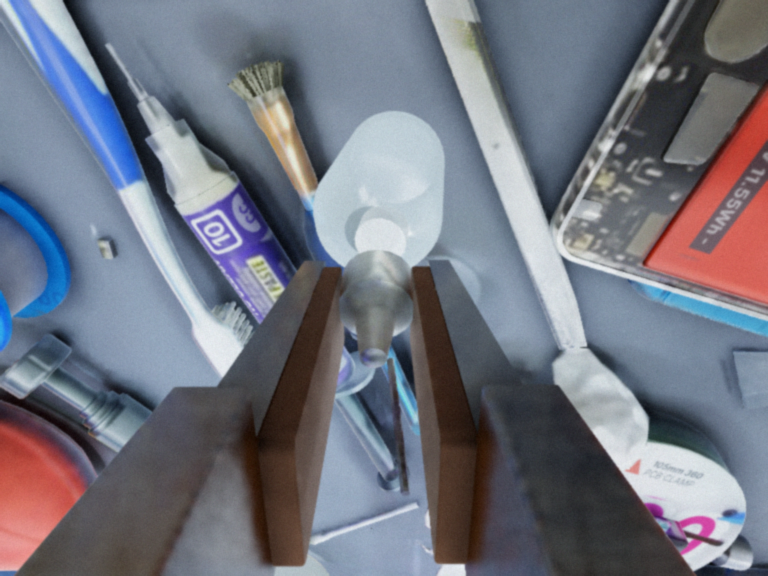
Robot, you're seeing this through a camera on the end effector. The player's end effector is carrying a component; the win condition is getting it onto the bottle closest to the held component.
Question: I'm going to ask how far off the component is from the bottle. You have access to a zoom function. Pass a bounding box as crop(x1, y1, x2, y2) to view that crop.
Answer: crop(260, 150, 570, 460)
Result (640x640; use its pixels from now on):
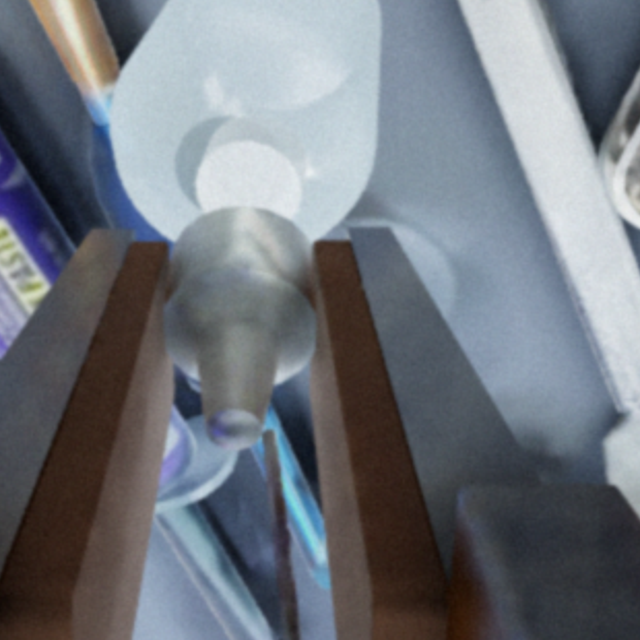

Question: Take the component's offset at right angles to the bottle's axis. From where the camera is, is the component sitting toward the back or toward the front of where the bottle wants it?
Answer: back

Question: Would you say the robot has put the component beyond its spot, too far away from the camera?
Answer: Yes

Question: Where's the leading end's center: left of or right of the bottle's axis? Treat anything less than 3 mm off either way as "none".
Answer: none

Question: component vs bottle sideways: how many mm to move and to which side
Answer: 1.1 mm, left

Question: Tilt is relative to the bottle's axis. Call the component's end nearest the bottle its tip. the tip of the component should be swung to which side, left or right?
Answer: right

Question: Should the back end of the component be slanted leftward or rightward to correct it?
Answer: It should be slanted leftward.

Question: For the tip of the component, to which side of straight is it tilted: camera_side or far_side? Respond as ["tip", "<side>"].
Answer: ["tip", "camera_side"]
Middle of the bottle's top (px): (248, 190)
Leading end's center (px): (242, 267)
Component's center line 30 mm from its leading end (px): (227, 546)
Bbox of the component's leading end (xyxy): [170, 206, 315, 323]
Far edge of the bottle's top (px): (237, 235)
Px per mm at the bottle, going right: 11.1
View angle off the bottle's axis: 28 degrees
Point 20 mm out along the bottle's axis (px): (216, 315)
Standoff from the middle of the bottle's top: 5.2 mm
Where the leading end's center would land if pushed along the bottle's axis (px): (249, 238)
